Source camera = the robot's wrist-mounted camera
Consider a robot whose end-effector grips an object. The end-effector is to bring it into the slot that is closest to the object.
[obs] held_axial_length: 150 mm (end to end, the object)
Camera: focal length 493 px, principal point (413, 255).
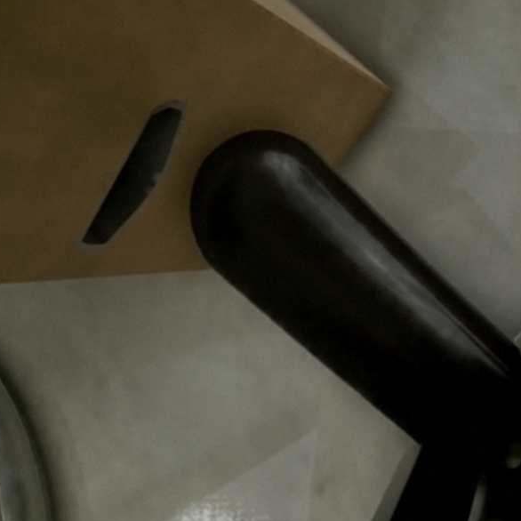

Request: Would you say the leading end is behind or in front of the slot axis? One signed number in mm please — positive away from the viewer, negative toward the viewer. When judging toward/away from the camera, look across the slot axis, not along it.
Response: -1
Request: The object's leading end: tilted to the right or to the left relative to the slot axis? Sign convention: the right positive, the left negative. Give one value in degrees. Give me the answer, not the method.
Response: -9
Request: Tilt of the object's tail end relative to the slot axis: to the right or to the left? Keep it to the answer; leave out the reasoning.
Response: right
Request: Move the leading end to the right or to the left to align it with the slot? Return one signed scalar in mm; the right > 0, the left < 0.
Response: -9
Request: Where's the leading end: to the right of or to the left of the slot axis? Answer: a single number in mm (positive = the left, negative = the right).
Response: -9
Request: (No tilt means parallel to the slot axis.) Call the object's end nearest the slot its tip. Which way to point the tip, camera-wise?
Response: Away from the camera.
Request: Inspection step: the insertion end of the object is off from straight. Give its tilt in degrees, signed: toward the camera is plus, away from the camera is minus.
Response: 15°
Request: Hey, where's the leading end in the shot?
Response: (206, 163)
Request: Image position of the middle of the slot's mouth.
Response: (137, 180)
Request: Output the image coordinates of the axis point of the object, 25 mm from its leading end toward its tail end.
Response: (334, 270)
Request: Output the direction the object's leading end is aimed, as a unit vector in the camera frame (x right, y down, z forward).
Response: [-0.77, -0.64, -0.01]
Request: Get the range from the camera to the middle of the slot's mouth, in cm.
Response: 8.6 cm
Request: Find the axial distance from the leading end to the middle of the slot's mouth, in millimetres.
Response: 6 mm
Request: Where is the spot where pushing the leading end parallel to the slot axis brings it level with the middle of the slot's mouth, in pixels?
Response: (185, 140)
